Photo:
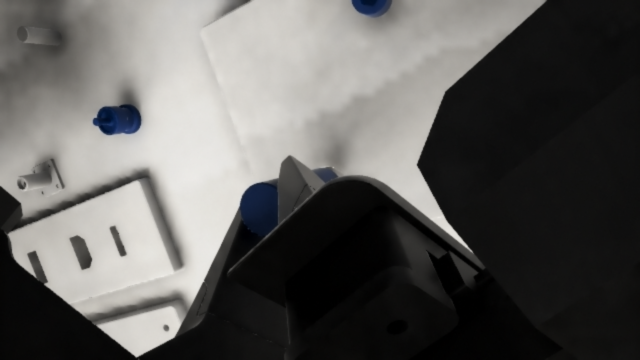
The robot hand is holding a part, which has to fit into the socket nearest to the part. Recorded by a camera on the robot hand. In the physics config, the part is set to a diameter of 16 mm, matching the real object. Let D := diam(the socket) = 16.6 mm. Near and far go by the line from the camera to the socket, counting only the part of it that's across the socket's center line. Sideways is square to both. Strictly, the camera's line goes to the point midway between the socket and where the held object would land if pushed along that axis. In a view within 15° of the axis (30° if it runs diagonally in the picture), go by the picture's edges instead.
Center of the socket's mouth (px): (328,187)
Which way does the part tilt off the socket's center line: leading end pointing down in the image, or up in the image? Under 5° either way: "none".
none
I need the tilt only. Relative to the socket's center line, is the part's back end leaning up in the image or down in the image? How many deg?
4° up
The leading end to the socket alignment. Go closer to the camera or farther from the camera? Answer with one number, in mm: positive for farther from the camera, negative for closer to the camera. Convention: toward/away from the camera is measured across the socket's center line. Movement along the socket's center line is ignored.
2.0
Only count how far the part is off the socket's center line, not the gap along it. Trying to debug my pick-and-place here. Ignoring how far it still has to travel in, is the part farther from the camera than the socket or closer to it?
Closer
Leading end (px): (323,188)
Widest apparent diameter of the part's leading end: 42 px
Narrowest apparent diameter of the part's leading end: 38 px
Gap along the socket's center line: 10.2 mm
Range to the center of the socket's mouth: 19.3 cm
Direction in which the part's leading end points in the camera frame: [0.36, -0.11, 0.93]
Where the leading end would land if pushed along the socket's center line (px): (331,183)
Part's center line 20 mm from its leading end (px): (302,195)
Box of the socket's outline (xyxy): [309, 166, 348, 207]
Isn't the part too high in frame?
Yes
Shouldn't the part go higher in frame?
No
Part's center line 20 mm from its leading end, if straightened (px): (303,199)
